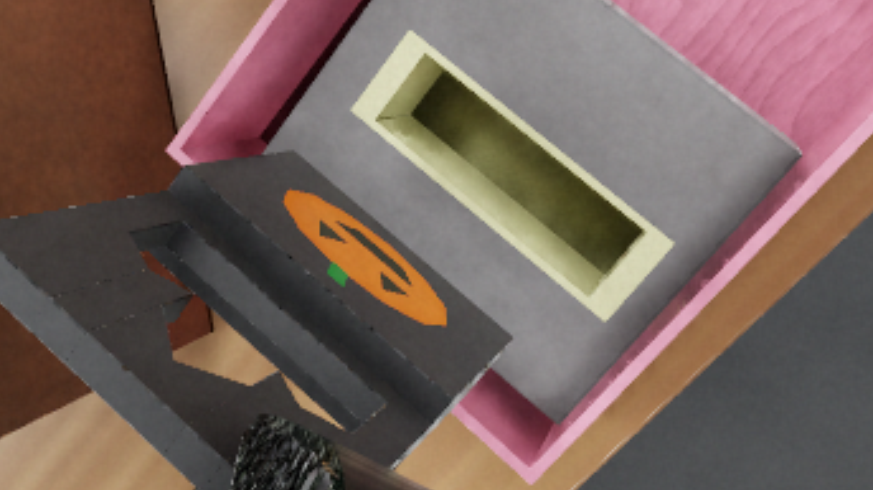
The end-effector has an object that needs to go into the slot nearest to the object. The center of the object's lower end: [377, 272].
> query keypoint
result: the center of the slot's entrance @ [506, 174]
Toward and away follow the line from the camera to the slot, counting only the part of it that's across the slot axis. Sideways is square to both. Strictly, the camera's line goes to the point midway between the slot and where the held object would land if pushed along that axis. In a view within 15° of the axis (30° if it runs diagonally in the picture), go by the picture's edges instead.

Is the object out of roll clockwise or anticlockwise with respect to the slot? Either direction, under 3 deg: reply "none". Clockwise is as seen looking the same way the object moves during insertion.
none

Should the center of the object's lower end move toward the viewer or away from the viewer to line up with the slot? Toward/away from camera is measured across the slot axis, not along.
Toward

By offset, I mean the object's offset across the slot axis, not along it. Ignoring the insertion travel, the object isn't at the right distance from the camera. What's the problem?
It's too far from the camera.

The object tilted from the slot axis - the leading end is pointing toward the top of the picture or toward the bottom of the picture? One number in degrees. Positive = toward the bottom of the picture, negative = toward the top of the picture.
+1.3
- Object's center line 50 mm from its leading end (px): [290, 313]
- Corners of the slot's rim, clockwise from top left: [425, 52], [647, 232], [589, 298], [374, 120]
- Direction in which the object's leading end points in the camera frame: [0.34, -0.12, 0.93]
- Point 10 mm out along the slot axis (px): [497, 178]

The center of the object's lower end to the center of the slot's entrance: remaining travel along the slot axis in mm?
Can't tell exactly from nearly end-on: probably 16 to 45 mm. A look from the side would settle it.
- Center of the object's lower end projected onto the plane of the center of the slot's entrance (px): [412, 252]
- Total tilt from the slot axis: 1.3 deg
